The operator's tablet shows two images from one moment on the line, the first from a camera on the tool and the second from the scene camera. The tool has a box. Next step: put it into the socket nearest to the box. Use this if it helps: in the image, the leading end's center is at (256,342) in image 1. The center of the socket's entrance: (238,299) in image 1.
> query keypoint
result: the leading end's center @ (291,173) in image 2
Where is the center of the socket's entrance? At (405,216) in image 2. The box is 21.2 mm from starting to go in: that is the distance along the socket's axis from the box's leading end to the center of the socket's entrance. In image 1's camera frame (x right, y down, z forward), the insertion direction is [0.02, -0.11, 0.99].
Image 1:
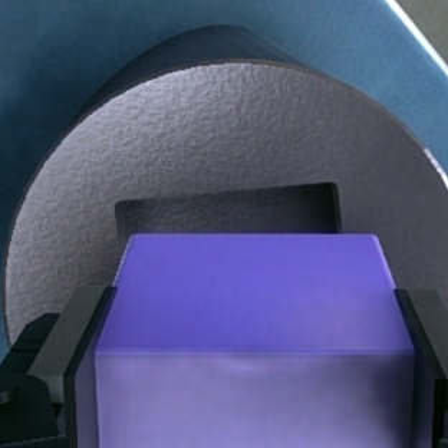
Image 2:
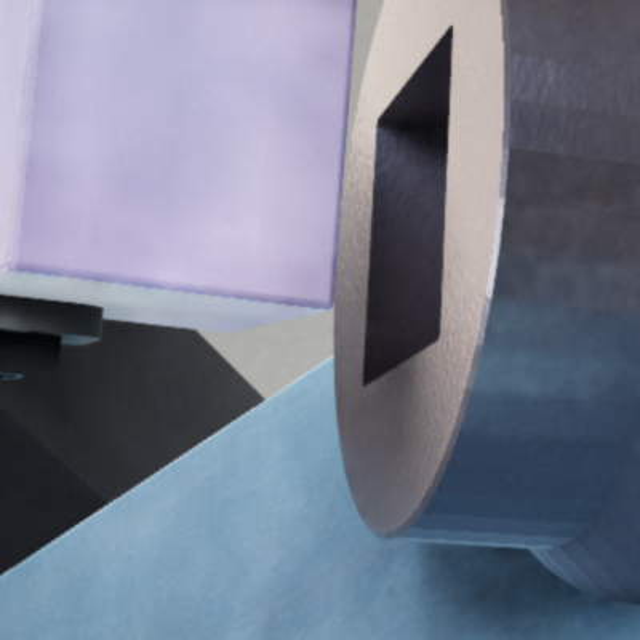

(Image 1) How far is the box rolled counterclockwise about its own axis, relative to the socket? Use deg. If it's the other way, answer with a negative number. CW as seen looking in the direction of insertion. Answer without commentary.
-5
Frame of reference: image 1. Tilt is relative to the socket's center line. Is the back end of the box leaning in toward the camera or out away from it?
away
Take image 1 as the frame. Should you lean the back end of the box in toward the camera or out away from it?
toward
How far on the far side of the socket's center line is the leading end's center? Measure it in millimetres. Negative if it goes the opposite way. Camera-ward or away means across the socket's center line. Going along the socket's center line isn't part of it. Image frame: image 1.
+3.3
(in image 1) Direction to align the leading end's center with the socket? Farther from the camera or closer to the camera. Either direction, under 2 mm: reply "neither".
Closer
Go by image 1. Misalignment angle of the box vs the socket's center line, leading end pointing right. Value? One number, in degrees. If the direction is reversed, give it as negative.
-1
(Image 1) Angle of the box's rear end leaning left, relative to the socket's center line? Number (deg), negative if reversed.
-1
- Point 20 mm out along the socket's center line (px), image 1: (236,324)
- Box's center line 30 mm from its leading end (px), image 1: (257,421)
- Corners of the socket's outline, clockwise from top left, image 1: (113,201), (341,179), (360,394), (138,414)
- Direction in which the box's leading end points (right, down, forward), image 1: [0.01, -0.28, 0.96]
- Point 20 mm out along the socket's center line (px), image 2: (293,202)
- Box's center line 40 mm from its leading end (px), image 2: (56,135)
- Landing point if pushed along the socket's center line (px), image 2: (412,188)
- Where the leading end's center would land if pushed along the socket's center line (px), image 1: (256,313)
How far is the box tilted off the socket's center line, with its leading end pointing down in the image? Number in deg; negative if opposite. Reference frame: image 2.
+2
